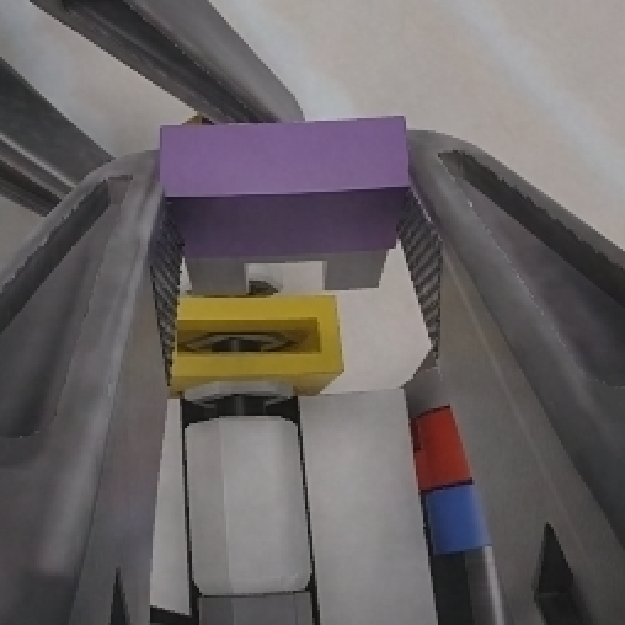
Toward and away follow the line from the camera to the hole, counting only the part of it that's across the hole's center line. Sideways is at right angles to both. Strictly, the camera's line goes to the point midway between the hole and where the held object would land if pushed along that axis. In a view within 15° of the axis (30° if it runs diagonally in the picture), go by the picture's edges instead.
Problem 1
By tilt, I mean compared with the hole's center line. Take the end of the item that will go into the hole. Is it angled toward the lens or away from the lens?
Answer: Away from the lens

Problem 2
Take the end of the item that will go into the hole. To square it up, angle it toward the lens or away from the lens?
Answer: Toward the lens

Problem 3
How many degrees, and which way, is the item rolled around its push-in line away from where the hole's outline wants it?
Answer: 2.3° clockwise.

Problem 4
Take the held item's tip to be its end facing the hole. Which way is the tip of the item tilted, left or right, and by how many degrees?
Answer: Right, 9.2 degrees

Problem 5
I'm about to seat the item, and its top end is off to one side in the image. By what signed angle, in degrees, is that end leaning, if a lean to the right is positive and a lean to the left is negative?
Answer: -9.2°

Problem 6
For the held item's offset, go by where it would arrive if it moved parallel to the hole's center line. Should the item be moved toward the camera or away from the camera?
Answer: away from the camera
